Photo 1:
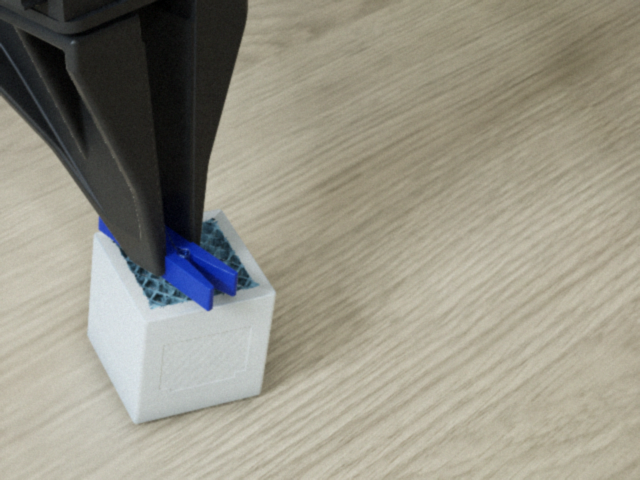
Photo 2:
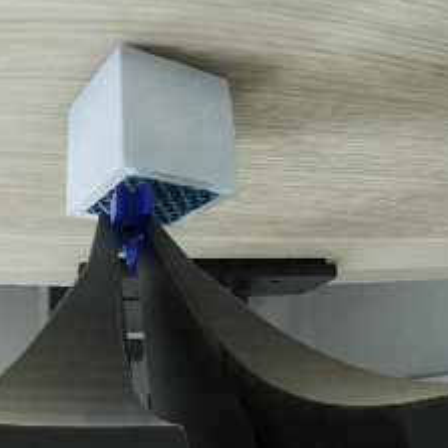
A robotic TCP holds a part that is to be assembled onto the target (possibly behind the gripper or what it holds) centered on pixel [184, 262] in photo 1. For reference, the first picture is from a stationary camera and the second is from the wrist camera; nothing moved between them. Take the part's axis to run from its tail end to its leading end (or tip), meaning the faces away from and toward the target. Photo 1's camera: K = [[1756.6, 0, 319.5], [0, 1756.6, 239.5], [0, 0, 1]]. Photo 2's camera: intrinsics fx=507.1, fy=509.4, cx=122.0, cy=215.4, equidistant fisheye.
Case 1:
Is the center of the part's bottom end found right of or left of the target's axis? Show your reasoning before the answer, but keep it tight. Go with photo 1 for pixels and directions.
Leading end at [164, 263], target at [184, 262]
Gap along the axis ≈ 4.3 mm
Pushed straight on, it lands at [163, 275]
Its miss has a component of 19.7 px left
Scale that way ≈ 3.68 px/mm
Offset = 19.7 / 3.68 = 5.4 mm
=> left
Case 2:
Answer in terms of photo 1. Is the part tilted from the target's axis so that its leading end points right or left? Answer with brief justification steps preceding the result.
Leading end at [164, 263]
10 mm back along its center line: [165, 234]
If it were straight, that would be at [167, 234]
The difference has a component of 1.4 px left
At about 3.78 px/mm, that's 1.4 / 3.78 = 0.4 mm
Its tail end leans asin(0.4 / 10) = 2° that way, so its leading end points right
=> right
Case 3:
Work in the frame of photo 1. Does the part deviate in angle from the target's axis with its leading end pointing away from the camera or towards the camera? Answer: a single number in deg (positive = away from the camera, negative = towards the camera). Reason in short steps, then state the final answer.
Leading end at [164, 263]
10 mm back along its center line: [165, 234]
If it were straight, that would be at [167, 234]
The difference has a component of 0.3 px away from the camera
At about 2.38 px/mm, that's 0.3 / 2.38 = 0.1 mm
Its tail end leans asin(0.1 / 10) = 1° that way, so its leading end points towards the camera
=> -1
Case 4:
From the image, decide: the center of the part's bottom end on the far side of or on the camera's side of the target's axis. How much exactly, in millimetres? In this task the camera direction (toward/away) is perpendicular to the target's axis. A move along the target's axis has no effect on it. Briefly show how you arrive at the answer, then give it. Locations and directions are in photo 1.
Photo 1: leading end at [164, 263], target at [184, 262]
Photo 2: leading end at [123, 217], target at [150, 203]
Let g be the gap along the axis, d the offset away from photo 1's camera, and s the offset to the right in photo 1
s ≈ -5.4 mm
In photo 1 it looks -0.8 mm out along the axis: 0.77 g + 0.64 d = -0.8
In photo 2 it looks 3.6 mm out along the axis: 0.93 g - 0.2 d + 0.31 s = 3.6
Solving: g = 4.3 mm, d = -6.4 mm
=> camera's side, 6.4 mm
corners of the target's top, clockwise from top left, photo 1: [91, 231], [221, 207], [278, 294], [143, 323]
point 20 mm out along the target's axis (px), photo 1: [190, 205]
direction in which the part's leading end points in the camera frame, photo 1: [-0.10, 0.78, 0.62]
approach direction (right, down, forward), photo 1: [-0.13, 0.77, 0.62]
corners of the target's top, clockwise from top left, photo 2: [64, 215], [121, 164], [245, 190], [171, 231]
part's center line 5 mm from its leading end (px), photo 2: [123, 233]
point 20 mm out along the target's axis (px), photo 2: [153, 269]
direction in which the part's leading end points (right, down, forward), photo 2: [-0.01, -0.93, 0.38]
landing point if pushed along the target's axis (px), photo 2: [123, 203]
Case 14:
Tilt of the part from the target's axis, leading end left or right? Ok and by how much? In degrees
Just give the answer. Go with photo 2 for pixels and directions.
right, 1°
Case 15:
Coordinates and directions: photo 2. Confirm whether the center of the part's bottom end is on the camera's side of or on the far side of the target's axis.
camera's side
